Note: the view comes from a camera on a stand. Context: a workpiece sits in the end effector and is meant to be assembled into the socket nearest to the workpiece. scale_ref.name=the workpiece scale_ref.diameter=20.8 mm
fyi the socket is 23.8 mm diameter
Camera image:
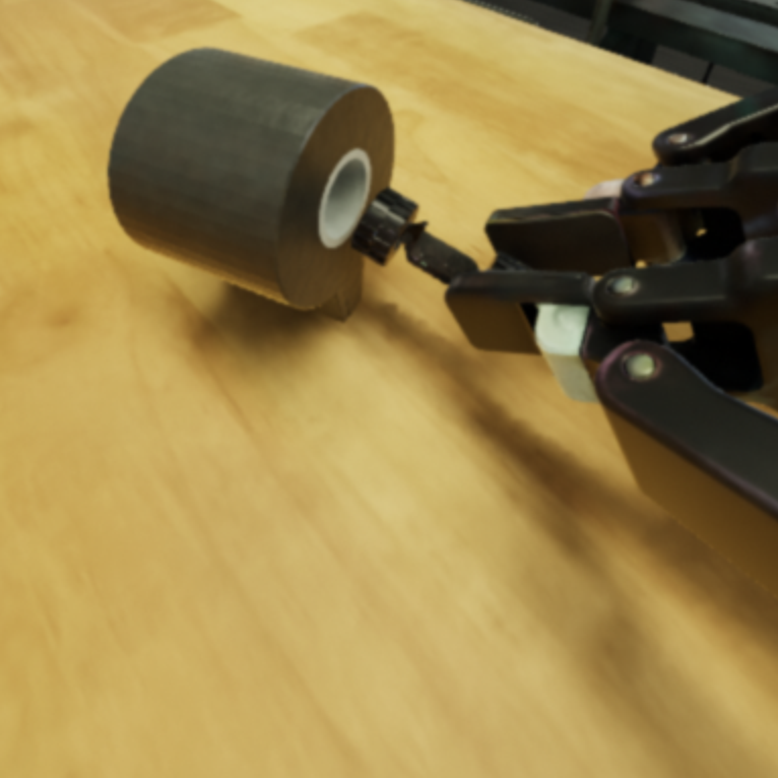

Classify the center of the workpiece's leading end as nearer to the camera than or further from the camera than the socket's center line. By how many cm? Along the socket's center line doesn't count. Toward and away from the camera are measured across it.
further, 0.58 cm
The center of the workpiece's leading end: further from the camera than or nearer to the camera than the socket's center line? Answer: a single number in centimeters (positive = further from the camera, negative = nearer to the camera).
0.58
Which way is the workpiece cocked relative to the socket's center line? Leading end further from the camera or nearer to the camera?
nearer
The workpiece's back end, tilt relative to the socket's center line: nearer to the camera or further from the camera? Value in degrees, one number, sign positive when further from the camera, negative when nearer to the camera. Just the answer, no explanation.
9
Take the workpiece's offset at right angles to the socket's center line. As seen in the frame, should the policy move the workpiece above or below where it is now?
Above
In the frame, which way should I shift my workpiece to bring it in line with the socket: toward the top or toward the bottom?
top
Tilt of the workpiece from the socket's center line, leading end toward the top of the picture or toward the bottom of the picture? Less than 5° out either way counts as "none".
up
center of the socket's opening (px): (346, 198)
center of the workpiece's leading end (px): (369, 216)
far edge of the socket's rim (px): (362, 203)
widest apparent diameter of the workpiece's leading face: 71 px
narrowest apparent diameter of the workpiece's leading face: 14 px
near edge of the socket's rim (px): (329, 192)
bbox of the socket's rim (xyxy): [324, 158, 366, 238]
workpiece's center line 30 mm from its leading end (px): (458, 268)
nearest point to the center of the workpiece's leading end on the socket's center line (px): (365, 204)
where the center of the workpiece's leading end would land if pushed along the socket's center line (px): (351, 211)
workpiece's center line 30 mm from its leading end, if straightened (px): (466, 247)
